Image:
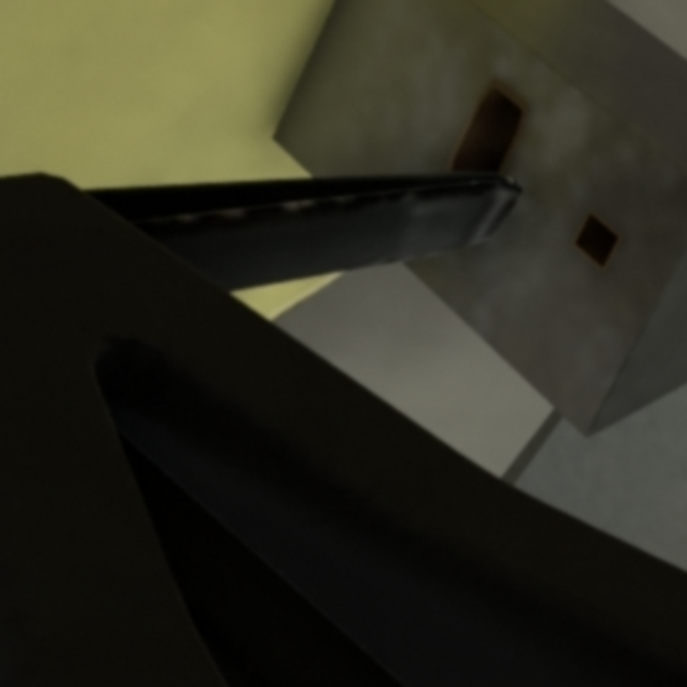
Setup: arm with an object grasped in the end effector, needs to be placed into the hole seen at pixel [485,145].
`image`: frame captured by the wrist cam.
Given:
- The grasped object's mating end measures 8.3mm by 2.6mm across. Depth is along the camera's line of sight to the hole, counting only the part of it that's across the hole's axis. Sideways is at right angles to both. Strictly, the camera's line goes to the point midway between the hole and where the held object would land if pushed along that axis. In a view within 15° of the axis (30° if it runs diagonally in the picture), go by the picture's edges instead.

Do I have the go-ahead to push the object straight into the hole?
No. Tilt the object's back end 6 degrees toward the bottom of the picture, pivoting on its leading end. Twist it 8 degrees counterclockwise, as seen from its back end. Shift the object 5.6 mm toward the top of the picture and 3.6 mm to the far side. Then guide it straight in.
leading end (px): (499, 208)
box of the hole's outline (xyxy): [449, 89, 522, 200]
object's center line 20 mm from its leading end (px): (356, 224)
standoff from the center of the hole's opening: 5.4 mm
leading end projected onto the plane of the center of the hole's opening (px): (533, 198)
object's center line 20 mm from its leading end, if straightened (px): (357, 253)
